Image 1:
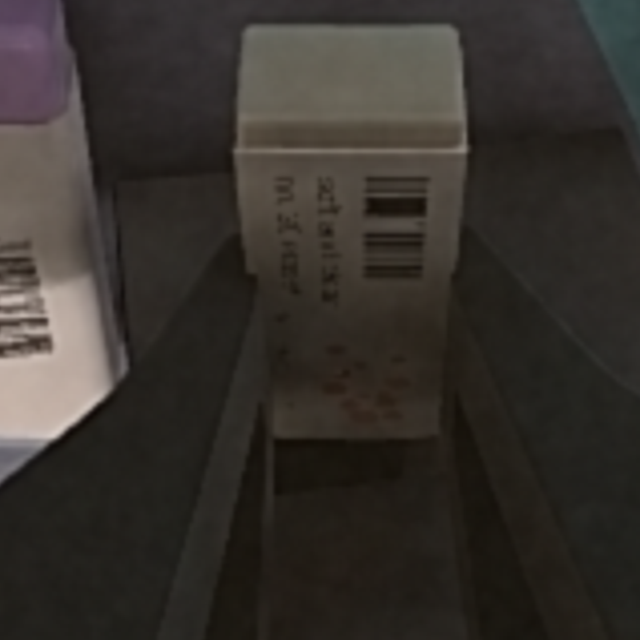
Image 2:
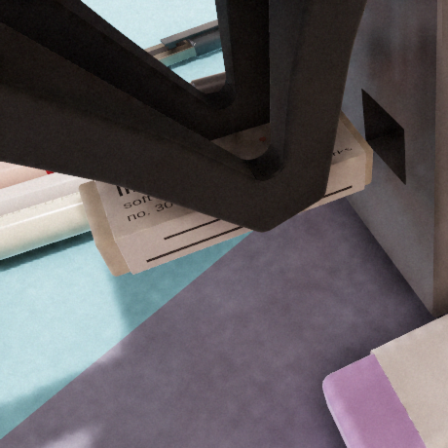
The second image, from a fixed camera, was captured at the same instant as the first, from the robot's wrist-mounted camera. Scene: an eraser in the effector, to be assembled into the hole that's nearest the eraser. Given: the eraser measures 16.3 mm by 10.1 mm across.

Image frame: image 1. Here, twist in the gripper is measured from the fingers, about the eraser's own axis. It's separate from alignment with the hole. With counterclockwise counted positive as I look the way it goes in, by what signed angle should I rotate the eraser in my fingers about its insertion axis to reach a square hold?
2.4°
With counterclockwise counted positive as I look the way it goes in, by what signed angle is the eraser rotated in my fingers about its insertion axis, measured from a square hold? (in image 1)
-2.4°
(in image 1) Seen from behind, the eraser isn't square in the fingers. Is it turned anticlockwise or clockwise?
clockwise
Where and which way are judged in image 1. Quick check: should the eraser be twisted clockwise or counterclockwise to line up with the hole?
counterclockwise
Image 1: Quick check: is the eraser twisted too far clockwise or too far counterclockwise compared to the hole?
clockwise
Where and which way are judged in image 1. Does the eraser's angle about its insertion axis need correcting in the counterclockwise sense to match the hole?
Yes.
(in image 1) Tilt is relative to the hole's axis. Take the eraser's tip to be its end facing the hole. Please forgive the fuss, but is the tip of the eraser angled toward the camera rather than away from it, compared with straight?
No
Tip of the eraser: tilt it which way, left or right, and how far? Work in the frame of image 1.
3.2° to the left
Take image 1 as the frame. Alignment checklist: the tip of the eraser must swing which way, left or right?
left
